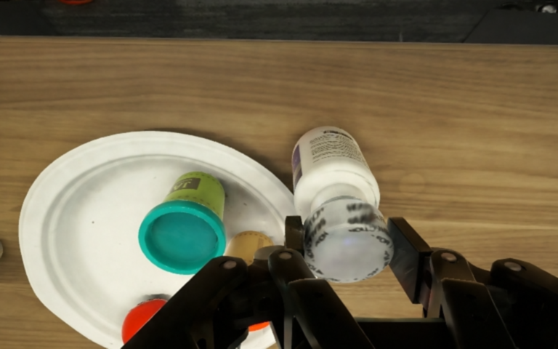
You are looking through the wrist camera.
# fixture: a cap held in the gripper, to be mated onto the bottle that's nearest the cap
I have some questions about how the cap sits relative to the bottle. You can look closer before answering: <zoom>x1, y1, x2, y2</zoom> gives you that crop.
<zoom>300, 170, 420, 290</zoom>
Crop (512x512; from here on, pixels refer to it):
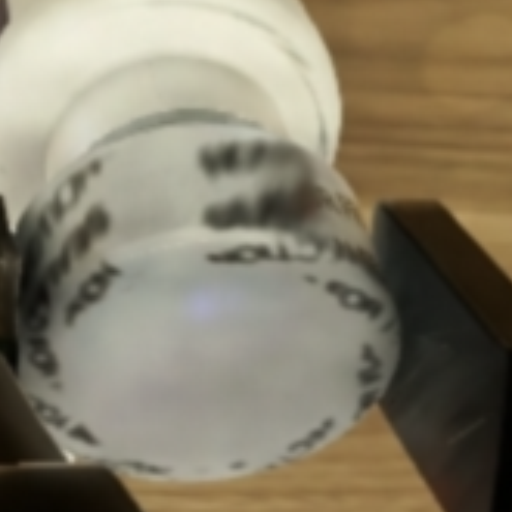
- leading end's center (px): (182, 243)
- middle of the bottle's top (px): (182, 226)
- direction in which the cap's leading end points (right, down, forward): [-0.01, -0.62, 0.79]
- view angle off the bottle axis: 35.2°
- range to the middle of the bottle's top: 17.9 cm
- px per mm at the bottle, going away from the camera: 7.3
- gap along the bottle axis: 6.1 mm
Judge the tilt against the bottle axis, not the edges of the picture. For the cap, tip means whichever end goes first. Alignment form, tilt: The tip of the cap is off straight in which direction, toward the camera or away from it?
The tip is off straight by 11.5° toward the camera.
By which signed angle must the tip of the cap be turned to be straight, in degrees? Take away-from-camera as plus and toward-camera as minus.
+11.5°
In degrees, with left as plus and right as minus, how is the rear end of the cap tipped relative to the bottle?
+2.5°
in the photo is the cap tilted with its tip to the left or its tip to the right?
right
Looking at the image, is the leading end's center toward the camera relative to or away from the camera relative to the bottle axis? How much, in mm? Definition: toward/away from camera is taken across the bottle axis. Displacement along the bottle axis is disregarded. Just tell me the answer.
toward, 2.2 mm
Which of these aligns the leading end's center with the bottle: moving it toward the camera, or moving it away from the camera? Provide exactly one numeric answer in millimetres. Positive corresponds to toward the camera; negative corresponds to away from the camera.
-2.2
